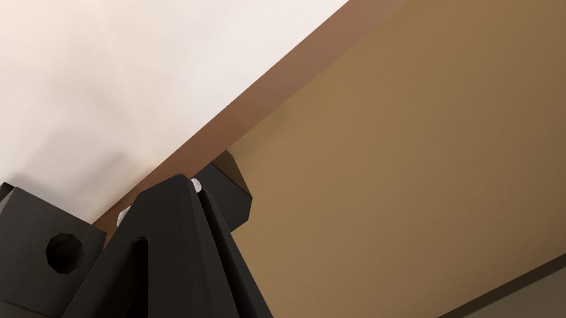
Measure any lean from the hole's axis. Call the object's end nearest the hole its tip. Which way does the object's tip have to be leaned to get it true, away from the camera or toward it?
Toward
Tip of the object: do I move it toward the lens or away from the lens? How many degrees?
Toward the lens, 2°
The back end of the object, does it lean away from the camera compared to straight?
No
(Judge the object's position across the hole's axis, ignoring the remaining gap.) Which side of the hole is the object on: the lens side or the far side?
the far side
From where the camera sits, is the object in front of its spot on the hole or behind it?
behind
